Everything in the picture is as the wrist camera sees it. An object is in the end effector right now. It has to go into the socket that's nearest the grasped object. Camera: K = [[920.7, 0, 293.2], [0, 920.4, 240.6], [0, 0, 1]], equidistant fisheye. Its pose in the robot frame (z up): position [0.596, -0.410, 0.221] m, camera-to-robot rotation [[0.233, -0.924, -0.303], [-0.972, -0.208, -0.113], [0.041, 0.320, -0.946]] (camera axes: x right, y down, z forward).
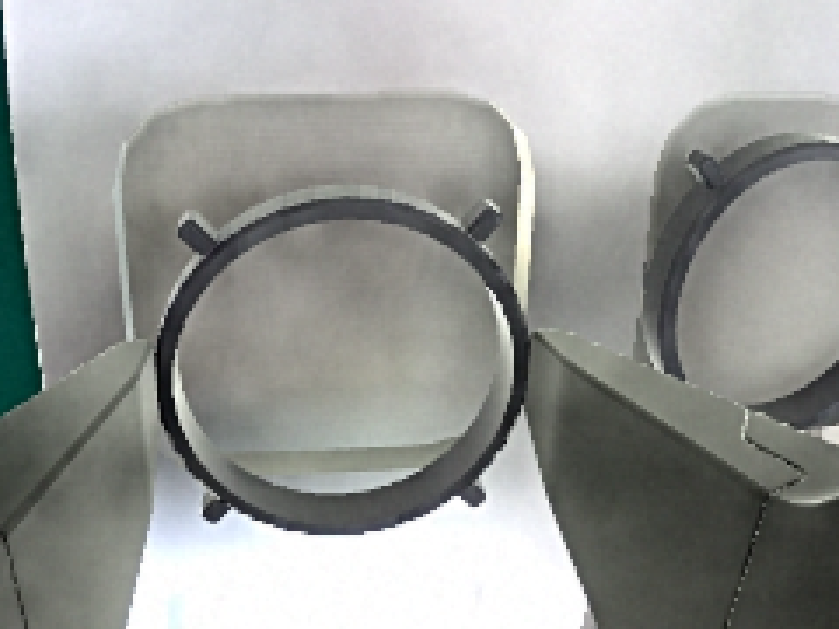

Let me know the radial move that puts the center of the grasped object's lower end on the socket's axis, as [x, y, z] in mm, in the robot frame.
[6.9, 3.3, 0.0]
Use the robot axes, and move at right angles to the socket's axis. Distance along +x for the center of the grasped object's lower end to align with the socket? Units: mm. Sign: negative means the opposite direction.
+6.9
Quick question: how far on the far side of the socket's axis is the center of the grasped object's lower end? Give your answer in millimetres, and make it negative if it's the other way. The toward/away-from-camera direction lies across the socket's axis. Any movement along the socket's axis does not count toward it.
+7.7
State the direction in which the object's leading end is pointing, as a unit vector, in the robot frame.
[-0.01, 0.00, -1.00]
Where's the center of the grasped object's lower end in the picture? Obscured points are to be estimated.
(340, 358)
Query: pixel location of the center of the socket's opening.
(327, 298)
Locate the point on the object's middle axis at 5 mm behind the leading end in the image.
(344, 375)
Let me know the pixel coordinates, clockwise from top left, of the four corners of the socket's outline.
(105, 98), (540, 89), (512, 463), (139, 479)
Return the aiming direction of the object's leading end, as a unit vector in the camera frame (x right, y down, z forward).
[-0.05, -0.31, 0.95]
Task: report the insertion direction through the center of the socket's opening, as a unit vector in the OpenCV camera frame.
[-0.04, -0.32, 0.95]
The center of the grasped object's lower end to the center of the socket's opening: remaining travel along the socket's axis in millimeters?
1.9 mm
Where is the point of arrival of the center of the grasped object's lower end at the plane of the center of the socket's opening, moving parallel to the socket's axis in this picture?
(339, 352)
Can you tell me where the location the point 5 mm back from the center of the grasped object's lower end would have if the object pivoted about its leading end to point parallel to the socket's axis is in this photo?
(344, 376)
